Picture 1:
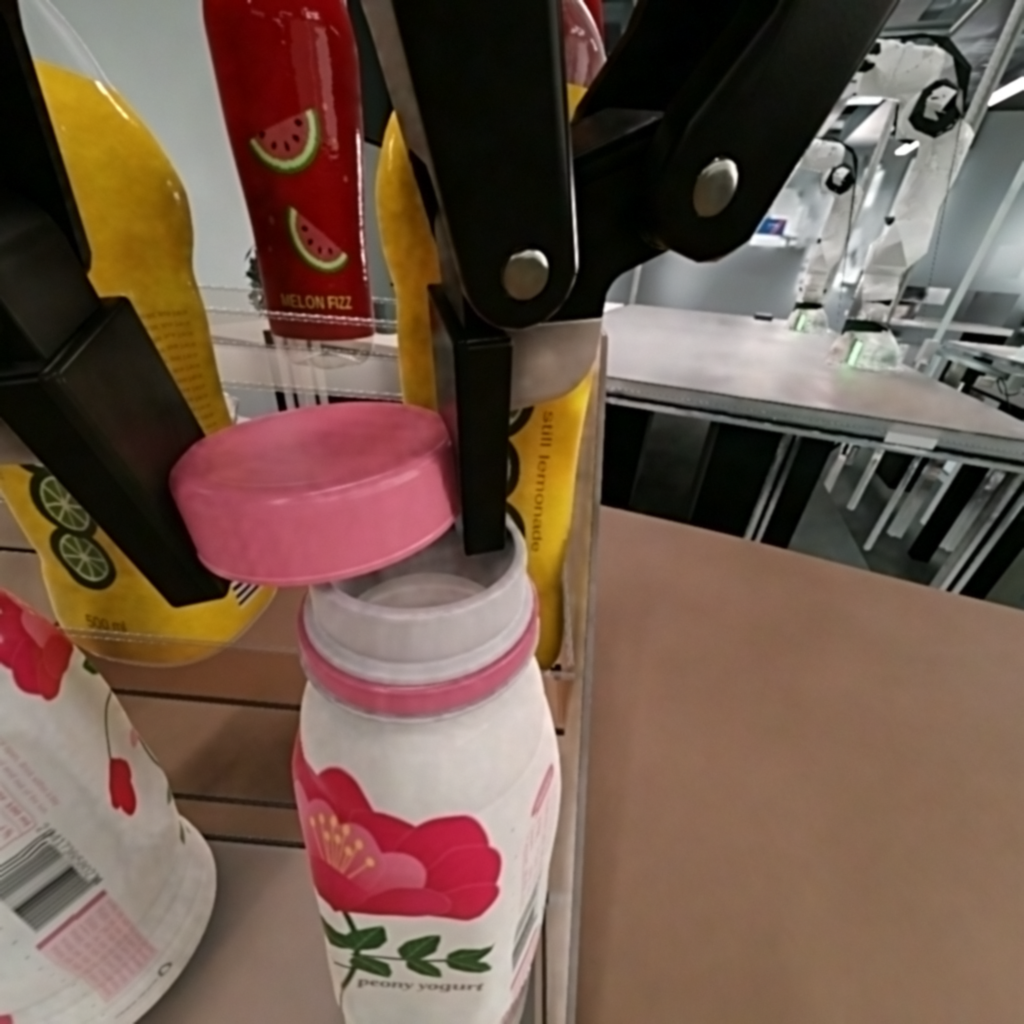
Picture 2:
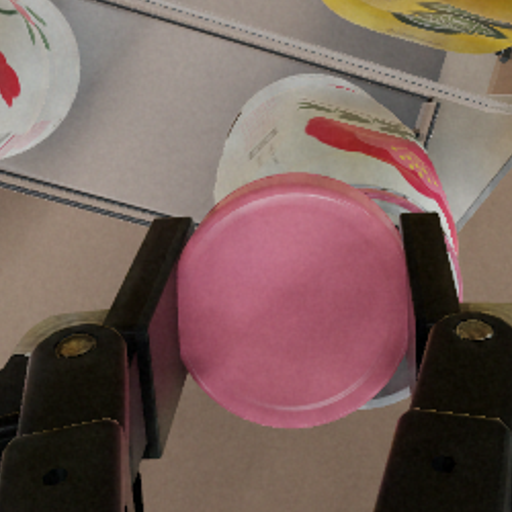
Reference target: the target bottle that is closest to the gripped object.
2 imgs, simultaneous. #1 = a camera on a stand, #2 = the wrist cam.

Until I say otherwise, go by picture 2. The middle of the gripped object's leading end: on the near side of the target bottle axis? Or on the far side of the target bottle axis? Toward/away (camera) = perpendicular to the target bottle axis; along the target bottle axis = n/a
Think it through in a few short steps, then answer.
Picture 2: leading end at x=296, y=288, target bottle at x=365, y=315
Picture 1: leading end at x=340, y=507, target bottle at x=421, y=542
Let g be the gap along the axis, d the offset away from picture 2's camera, and s the offset to the right in picture 2
s ≈ -10.6 mm
In picture 2 it looks -8.3 mm out along the axis: 0.32 g + 0.94 d + 0.09 s = -8.3
In picture 1 it looks 6.4 mm out along the axis: 0.83 g - 0.54 d + 0.16 s = 6.4
Solving: g = 3.8 mm, d = -9.1 mm
Answer: near side

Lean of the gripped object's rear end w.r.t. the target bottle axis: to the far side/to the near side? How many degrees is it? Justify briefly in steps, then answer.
Leading end at x=296, y=288
10 mm back along its center line: x=293, y=304
If it were straight, that would be at x=299, y=306
The difference has a component of 2.7 px to the near side
At about 6.07 px/mm, that's 2.7 / 6.07 = 0.4 mm
Its rear end leans asin(0.4 / 10) = 2° that way, so its leading end points to the far side
Answer: near side, 2 degrees

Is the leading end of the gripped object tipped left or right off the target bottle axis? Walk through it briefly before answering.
Leading end at x=296, y=288
10 mm back along its center line: x=293, y=304
If it were straight, that would be at x=299, y=306
The difference has a component of 5.3 px left
At about 6.25 px/mm, that's 5.3 / 6.25 = 0.8 mm
Its rear end leans asin(0.8 / 10) = 5° that way, so its leading end points right
Answer: right
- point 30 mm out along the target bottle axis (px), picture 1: x=412, y=348
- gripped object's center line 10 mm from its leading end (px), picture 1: x=325, y=450
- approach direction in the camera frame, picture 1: [-0.07, 0.86, 0.50]
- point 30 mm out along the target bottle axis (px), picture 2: x=388, y=380
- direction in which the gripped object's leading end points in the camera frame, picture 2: [-0.03, -0.01, 1.00]
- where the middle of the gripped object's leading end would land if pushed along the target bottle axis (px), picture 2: x=296, y=282
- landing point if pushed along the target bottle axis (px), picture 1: x=343, y=527
